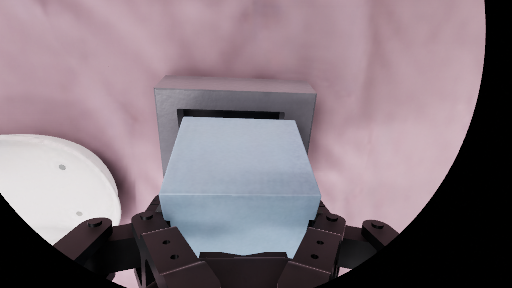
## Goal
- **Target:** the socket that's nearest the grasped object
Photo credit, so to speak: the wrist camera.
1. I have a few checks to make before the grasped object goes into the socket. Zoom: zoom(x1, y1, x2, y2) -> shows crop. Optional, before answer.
zoom(110, 60, 310, 260)
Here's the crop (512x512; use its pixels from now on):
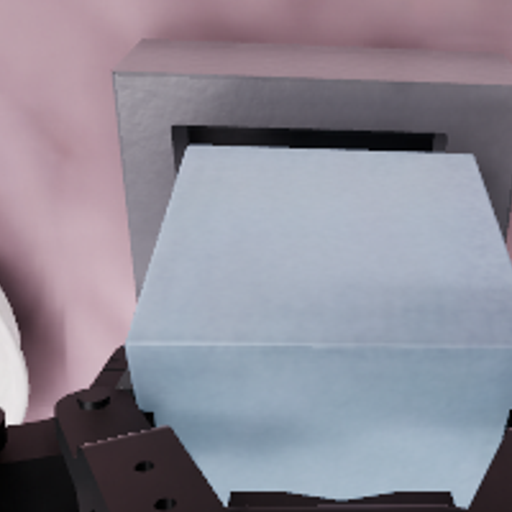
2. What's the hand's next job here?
Tilt the grasped object's back end 7° to the near side, pivoting on its leading end. Move the grasped object 5.2 mm left. Then push it straight in.
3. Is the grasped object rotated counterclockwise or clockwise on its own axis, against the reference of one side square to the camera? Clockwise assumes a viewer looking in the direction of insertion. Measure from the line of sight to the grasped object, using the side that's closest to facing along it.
clockwise
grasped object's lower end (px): (327, 262)
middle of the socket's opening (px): (309, 250)
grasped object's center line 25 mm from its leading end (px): (328, 325)
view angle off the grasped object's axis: 38°
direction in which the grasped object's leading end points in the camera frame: [-0.06, -0.56, 0.83]
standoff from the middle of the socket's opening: 6.3 mm
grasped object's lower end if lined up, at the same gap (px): (308, 262)
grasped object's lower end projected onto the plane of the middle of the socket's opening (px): (327, 251)
